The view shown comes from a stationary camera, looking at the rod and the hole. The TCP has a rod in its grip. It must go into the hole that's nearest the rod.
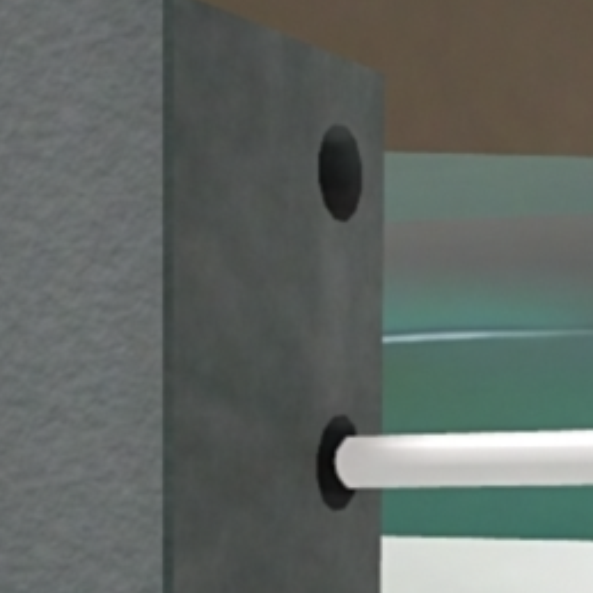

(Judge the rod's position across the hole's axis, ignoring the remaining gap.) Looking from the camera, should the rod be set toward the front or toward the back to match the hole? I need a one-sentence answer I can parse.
It should be set toward the back.
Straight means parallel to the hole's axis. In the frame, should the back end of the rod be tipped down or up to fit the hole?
down
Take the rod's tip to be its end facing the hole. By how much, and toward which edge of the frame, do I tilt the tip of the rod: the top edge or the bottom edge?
3° toward the top edge
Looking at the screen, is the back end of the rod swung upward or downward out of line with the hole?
upward
